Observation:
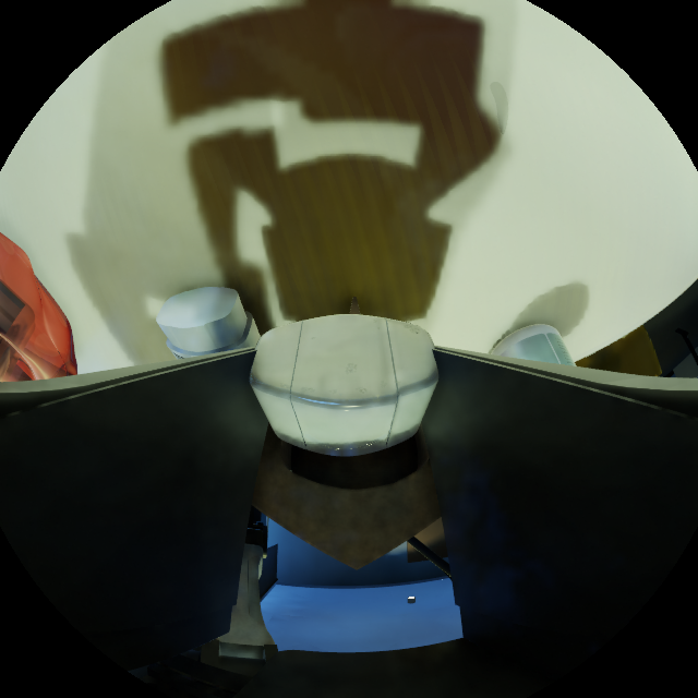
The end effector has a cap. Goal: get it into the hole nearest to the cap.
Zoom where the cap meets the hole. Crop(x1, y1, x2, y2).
crop(200, 250, 520, 570)
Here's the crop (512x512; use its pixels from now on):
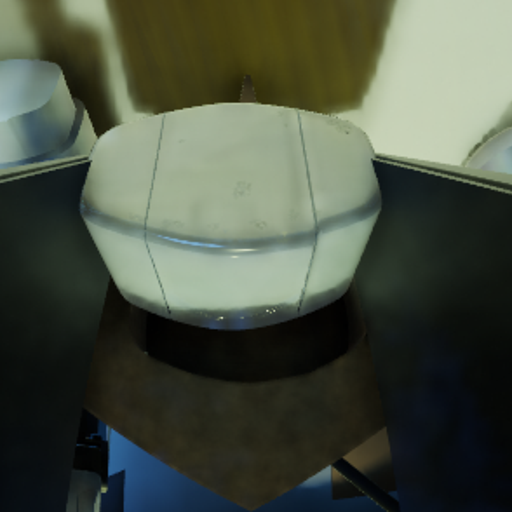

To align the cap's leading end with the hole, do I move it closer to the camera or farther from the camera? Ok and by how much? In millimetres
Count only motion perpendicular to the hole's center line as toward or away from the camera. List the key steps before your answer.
Leading end at (233, 256), hole at (249, 302)
Gap along the axis ≈ 4.1 mm
Pushed straight in, it lands at (233, 265)
Its miss has a component of 37.0 px farther from the camera
Scale that way ≈ 4.66 px/mm
Offset = 37.0 / 4.66 = 7.9 mm
=> 7.9 mm closer

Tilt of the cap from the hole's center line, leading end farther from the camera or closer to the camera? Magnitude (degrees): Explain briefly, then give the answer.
Leading end at (233, 256)
20 mm back along its center line: (230, 190)
If it were straight, that would be at (231, 202)
The difference has a component of 11.9 px farther from the camera
At about 5.41 px/mm, that's 11.9 / 5.41 = 2.2 mm
Its tail end leans asin(2.2 / 20) = 6° that way, so its leading end points closer to the camera
=> 6° closer

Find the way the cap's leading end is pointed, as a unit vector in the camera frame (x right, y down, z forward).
[0.01, 0.70, 0.72]

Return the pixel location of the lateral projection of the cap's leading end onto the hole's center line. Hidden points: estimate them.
(249, 295)
